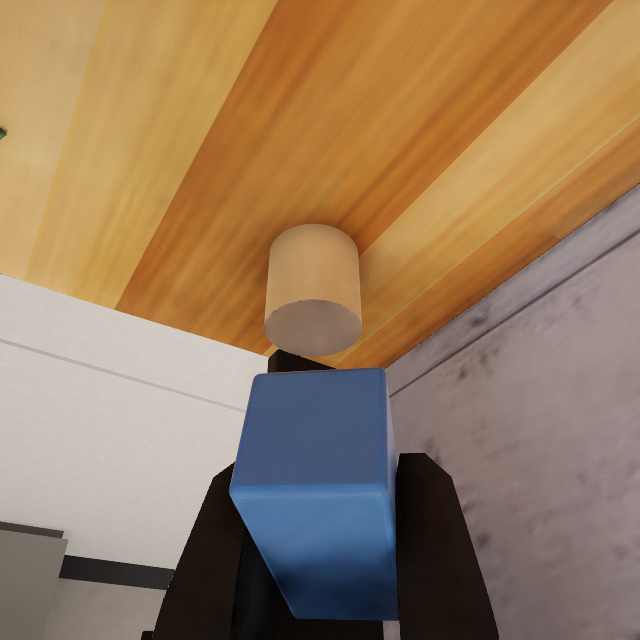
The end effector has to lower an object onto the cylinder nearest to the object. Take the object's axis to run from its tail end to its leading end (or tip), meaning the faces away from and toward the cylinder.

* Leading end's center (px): (337, 450)
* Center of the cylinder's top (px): (313, 330)
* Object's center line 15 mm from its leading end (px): (334, 506)
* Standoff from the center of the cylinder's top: 38 mm
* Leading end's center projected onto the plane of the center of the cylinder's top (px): (335, 327)
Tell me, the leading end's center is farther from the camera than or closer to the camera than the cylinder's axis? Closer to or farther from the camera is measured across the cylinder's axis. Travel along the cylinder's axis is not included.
Closer
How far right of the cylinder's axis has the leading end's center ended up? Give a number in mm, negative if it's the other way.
6
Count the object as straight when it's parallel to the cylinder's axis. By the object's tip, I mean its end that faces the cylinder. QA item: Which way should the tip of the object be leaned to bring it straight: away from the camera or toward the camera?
The tip should be leaned 11° toward the camera.
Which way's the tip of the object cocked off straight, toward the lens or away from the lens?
Away
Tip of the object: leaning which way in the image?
Right
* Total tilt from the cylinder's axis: 12 degrees
